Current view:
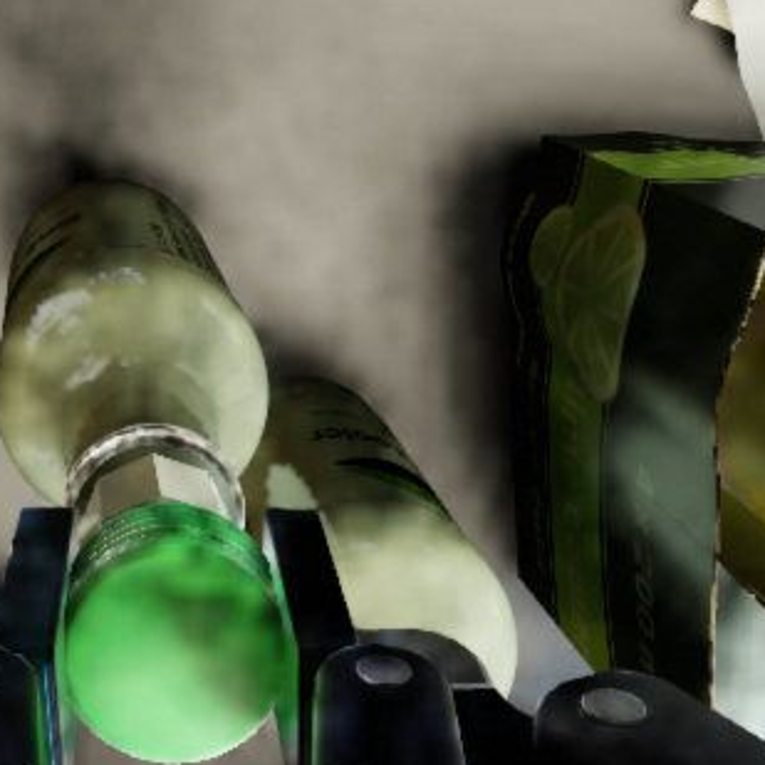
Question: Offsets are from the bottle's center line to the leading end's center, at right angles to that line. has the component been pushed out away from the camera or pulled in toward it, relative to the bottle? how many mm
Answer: pushed out away from the camera, 0.6 mm
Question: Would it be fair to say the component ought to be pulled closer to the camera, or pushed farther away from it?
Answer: pulled
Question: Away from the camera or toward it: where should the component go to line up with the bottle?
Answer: Toward it
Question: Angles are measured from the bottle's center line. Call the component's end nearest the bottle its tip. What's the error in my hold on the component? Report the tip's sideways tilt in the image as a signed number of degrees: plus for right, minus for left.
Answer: 3°
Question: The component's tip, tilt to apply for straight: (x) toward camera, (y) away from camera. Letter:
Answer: x
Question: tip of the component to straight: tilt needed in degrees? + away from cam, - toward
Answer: -8°
